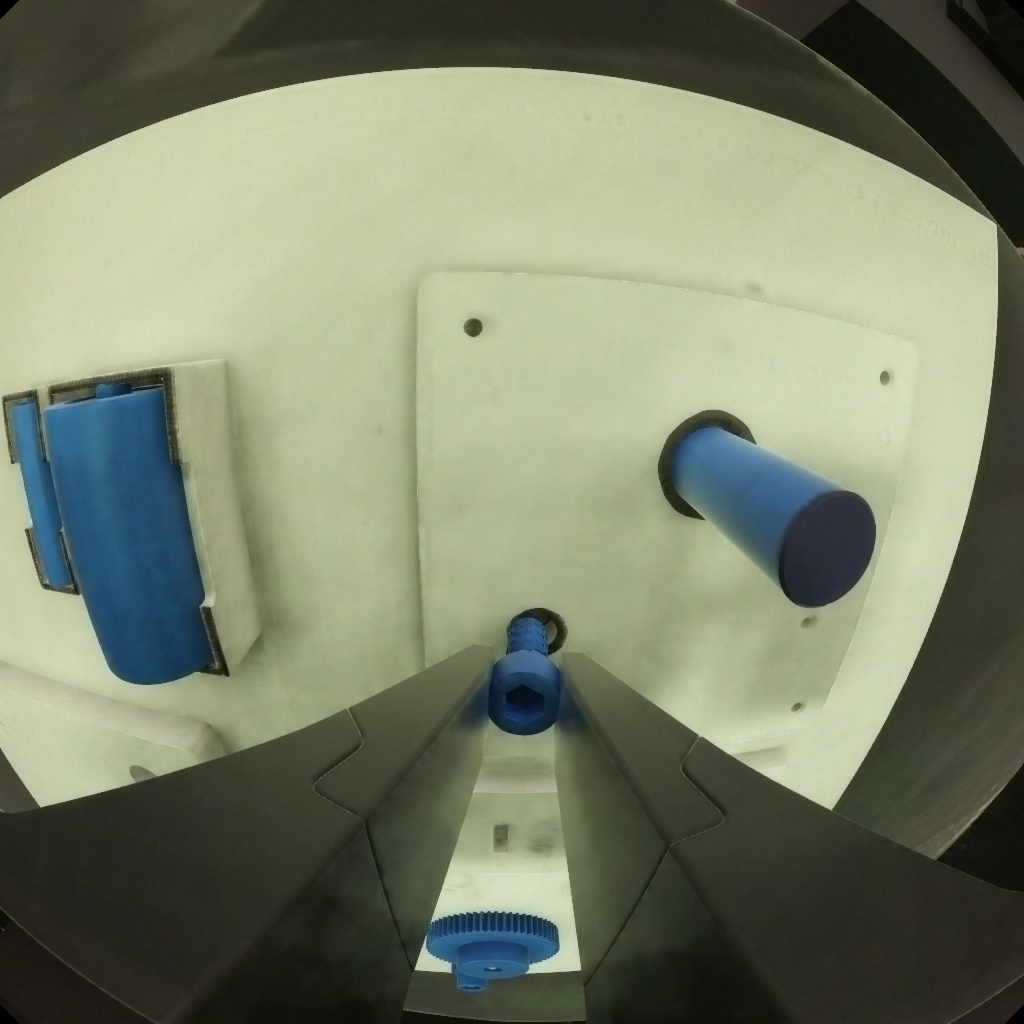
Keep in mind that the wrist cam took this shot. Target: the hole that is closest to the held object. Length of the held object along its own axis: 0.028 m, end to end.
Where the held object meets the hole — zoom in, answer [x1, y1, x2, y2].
[420, 590, 590, 760]
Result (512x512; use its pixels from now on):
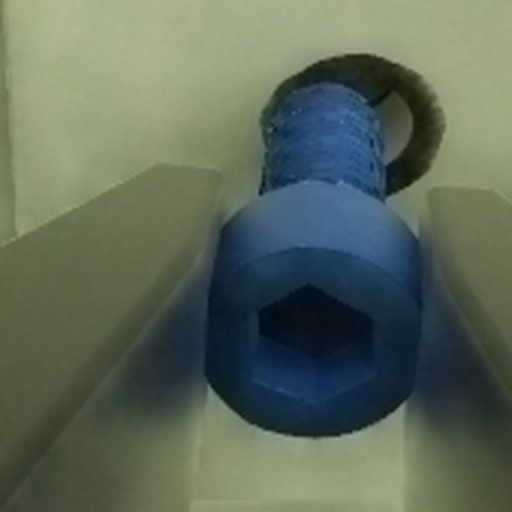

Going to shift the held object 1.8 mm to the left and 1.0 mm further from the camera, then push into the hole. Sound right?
No. That move goes the wrong way. Swing the held object's rear end 4 degrees to the right and 10 degrees further from the camera, pivoting on its leading end. Move the held object 1.8 mm to the right and 1.0 mm further from the camera. Then guide it straight in.

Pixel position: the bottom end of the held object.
[326, 135]

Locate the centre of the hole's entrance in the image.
[352, 131]

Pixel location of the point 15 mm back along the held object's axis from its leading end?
[319, 235]

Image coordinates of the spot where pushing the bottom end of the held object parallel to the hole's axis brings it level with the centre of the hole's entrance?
[325, 123]
